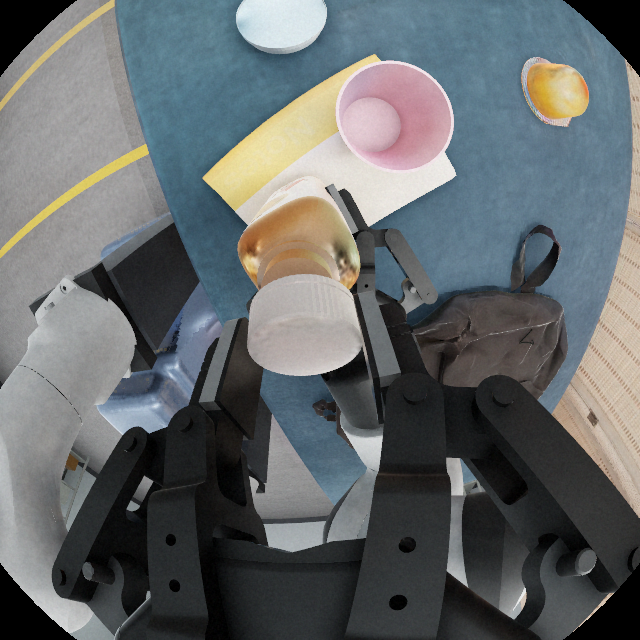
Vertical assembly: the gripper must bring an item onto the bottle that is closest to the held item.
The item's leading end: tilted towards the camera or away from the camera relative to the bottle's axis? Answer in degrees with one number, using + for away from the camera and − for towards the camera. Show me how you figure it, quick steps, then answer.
Leading end at (303, 312)
10 mm back along its center line: (304, 334)
If it were straight, that would be at (302, 328)
The difference has a component of 7.0 px away from the camera
At about 2.32 px/mm, that's 7.0 / 2.32 = 3.0 mm
Its rear end leans asin(3.0 / 10) = 17° that way, so its leading end points towards the camera
Answer: -17
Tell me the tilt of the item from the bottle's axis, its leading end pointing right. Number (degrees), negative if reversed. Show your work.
Leading end at (303, 312)
10 mm back along its center line: (304, 334)
If it were straight, that would be at (302, 328)
The difference has a component of 2.0 px right
At about 2.93 px/mm, that's 2.0 / 2.93 = 0.7 mm
Its rear end leans asin(0.7 / 10) = 4° that way, so its leading end points left
Answer: -4
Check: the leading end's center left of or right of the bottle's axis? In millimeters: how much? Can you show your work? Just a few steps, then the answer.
Leading end at (303, 312), bottle at (297, 292)
Gap along the axis ≈ 18.6 mm
Pushed straight on, it lands at (303, 287)
Its miss has a component of 6.1 px right
Scale that way ≈ 2.35 px/mm
Offset = 6.1 / 2.35 = 2.6 mm
Answer: right, 2.6 mm
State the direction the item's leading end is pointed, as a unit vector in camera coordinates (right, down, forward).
[-0.09, -0.80, 0.60]
